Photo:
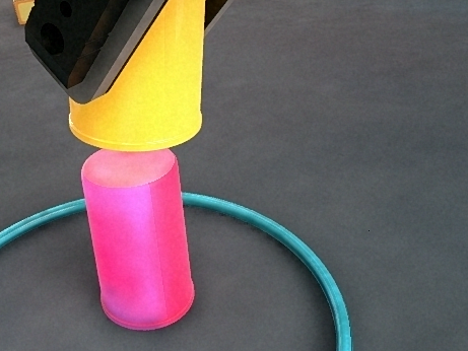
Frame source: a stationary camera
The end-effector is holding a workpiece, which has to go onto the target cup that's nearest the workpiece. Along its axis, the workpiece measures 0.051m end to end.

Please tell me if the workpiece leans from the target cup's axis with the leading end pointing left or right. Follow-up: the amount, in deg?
6° left

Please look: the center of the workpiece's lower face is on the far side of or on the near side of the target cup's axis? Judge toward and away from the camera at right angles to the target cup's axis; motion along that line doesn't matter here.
Far side

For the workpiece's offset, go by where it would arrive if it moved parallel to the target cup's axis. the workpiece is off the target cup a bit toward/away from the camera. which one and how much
away, 4.1 mm
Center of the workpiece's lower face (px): (135, 121)
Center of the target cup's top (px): (128, 160)
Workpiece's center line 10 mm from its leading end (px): (134, 86)
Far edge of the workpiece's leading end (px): (131, 96)
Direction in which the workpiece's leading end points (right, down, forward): [0.01, 0.80, 0.60]
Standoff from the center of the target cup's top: 1.00 cm
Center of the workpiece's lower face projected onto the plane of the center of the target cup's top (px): (139, 152)
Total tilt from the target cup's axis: 6°
